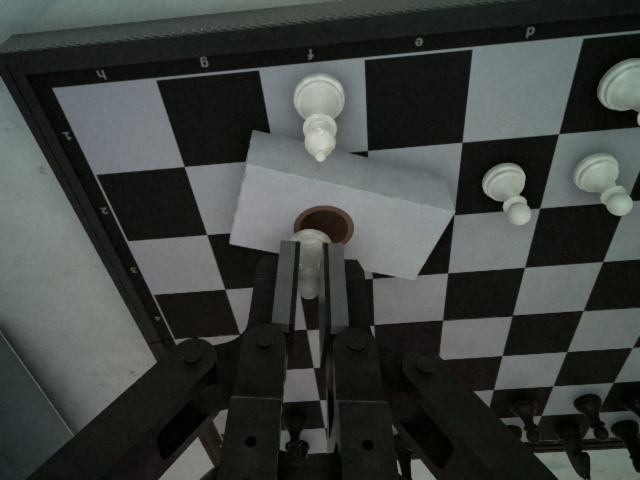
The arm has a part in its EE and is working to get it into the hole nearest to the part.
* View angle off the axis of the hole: 41.1°
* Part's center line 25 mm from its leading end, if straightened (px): [310, 294]
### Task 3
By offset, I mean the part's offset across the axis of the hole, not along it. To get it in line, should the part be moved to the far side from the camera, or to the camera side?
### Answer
To the camera side, 5.3 mm.
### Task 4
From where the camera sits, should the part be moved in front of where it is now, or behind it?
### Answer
in front
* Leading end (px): [310, 244]
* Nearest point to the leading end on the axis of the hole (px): [323, 233]
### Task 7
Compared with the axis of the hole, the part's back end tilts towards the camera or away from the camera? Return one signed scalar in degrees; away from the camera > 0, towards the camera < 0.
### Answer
-0.5
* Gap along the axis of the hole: 2.5 mm
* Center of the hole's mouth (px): [323, 229]
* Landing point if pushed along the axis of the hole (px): [310, 239]
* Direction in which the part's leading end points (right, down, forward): [0.01, -0.67, 0.75]
